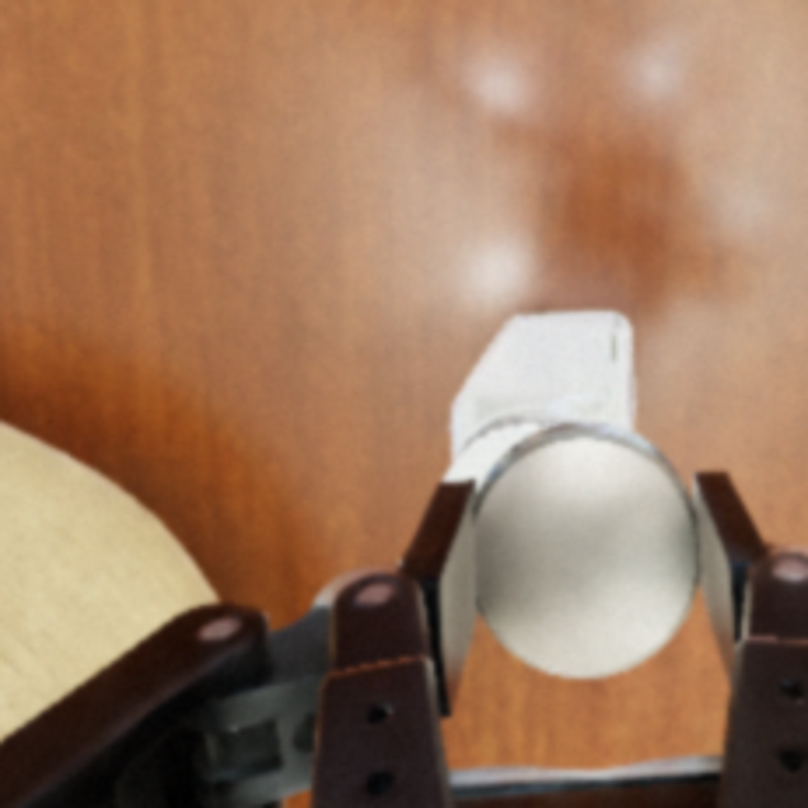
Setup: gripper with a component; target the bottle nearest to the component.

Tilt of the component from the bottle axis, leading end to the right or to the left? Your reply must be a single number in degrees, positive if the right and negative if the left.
0
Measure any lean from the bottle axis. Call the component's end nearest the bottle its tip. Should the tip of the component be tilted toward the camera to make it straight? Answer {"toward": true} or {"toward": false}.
{"toward": true}
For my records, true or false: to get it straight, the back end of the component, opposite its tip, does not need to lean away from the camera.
False
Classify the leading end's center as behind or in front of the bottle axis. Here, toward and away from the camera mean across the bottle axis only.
In front
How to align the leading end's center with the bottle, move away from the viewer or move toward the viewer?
Away
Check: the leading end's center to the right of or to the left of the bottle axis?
Right
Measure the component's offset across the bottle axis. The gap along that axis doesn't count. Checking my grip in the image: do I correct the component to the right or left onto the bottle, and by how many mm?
Left, 10.9 mm
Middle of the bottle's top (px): [530, 525]
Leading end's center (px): [583, 538]
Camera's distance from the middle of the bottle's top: 16.9 cm
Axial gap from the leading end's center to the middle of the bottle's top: 6.8 mm
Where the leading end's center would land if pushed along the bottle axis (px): [585, 521]
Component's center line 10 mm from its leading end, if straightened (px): [580, 566]
